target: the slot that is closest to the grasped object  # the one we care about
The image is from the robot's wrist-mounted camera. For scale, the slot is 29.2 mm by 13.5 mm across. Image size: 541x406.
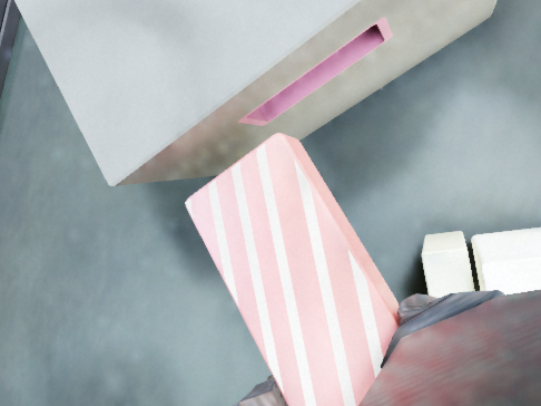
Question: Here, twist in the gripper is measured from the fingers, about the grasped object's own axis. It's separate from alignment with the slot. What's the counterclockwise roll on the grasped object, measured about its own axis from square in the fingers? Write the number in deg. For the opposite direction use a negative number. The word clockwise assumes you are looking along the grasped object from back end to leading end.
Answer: -1

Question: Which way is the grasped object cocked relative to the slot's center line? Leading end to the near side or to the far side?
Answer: Far side

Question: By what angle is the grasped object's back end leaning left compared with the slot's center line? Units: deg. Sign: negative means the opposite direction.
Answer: -1

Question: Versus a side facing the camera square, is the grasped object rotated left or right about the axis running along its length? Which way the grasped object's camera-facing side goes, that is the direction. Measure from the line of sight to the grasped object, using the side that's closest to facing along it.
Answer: Left
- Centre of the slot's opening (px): (315, 79)
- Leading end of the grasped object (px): (238, 168)
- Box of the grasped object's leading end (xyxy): [181, 128, 296, 201]
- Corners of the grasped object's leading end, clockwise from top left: (181, 201), (279, 128), (296, 135), (205, 201)
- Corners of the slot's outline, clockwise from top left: (244, 117), (376, 23), (385, 40), (268, 121)
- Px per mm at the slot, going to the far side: 1.5
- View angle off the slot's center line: 75°
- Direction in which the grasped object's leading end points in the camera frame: [-0.47, -0.85, 0.23]
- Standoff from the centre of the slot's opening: 8.4 mm
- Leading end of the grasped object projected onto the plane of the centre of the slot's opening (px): (218, 132)
